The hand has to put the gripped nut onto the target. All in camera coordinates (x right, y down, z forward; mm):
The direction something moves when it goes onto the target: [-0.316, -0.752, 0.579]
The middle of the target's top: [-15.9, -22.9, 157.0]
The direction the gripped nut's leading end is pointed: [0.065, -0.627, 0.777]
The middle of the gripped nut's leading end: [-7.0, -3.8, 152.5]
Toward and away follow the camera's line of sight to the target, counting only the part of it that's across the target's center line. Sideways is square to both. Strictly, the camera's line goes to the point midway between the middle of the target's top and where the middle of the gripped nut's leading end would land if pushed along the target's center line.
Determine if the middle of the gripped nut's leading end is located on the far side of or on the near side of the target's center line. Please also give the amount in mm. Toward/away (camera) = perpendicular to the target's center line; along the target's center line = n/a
8.4 mm to the far side
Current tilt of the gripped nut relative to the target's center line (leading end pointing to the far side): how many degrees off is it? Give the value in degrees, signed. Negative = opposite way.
18
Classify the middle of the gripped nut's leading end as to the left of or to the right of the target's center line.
Right
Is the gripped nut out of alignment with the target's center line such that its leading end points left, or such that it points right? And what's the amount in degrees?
18° right
